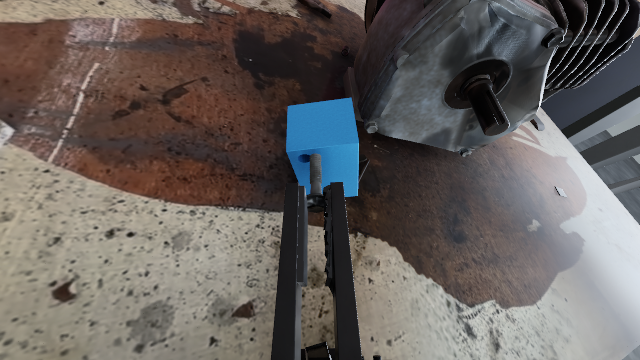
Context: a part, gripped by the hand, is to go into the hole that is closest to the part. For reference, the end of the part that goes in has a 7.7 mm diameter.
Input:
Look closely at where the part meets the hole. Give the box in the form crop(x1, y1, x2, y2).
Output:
crop(270, 120, 370, 220)
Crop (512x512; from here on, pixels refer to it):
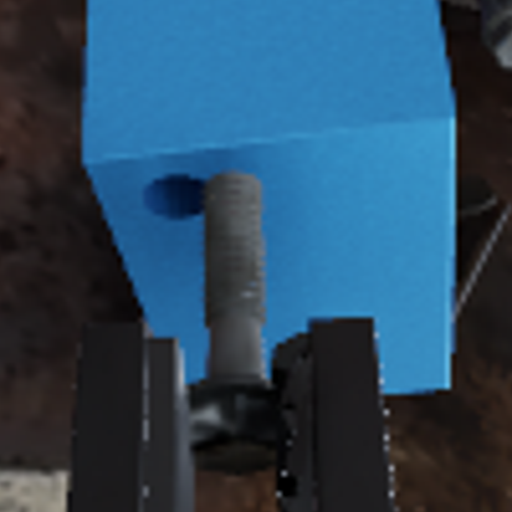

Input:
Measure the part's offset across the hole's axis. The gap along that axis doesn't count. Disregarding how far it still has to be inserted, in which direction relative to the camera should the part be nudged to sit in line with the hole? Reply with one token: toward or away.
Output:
away

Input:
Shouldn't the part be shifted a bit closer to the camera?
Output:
No

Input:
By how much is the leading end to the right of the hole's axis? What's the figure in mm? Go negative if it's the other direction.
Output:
7

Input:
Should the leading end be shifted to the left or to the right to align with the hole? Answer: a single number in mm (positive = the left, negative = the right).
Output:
7

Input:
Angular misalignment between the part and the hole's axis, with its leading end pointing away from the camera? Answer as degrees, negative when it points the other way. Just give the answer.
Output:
-3

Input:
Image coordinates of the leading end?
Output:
(232, 188)

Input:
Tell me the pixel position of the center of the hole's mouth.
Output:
(178, 197)

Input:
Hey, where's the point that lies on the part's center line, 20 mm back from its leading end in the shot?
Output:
(234, 326)

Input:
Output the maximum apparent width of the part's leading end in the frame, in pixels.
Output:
60 px

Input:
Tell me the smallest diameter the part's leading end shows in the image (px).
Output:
33 px

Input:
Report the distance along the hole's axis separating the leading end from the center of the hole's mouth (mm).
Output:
2 mm

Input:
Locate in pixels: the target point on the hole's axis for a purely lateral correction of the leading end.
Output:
(178, 208)

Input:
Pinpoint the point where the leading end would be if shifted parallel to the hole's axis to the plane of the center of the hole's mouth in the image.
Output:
(232, 177)

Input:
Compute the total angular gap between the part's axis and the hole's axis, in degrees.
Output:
4 degrees
